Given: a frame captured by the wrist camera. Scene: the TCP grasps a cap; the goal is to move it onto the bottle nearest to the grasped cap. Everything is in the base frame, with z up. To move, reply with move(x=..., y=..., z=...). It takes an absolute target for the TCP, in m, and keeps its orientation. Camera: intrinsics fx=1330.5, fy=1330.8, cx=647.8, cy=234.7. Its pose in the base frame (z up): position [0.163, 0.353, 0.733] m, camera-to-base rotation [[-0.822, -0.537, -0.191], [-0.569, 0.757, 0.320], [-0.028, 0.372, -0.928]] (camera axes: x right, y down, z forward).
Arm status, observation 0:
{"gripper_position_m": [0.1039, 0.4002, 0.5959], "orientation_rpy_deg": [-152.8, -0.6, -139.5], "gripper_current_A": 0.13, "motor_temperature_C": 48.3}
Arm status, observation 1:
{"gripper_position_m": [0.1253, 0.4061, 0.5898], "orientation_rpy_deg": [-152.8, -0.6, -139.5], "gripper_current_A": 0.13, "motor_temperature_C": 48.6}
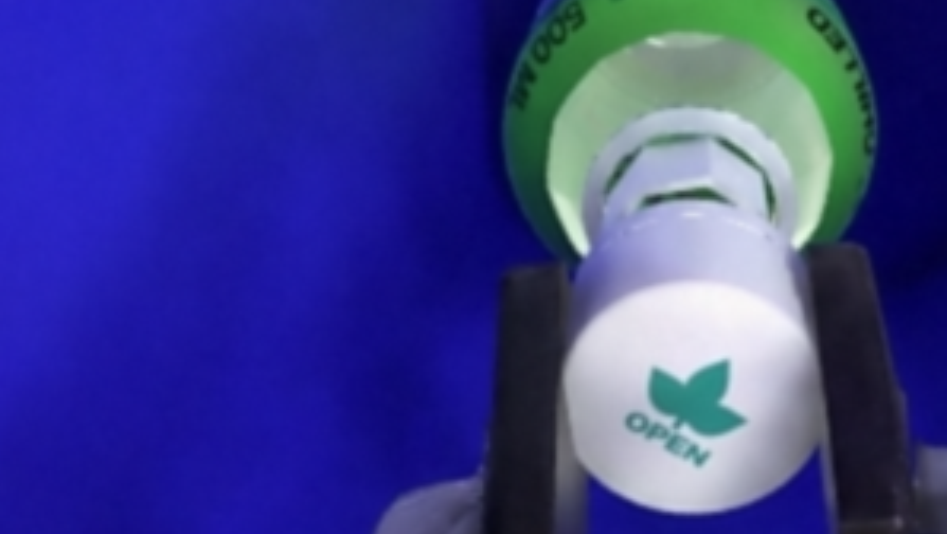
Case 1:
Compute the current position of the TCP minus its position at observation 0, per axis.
[0.0214, 0.0059, -0.0061]
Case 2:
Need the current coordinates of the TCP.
[0.1253, 0.4061, 0.5898]
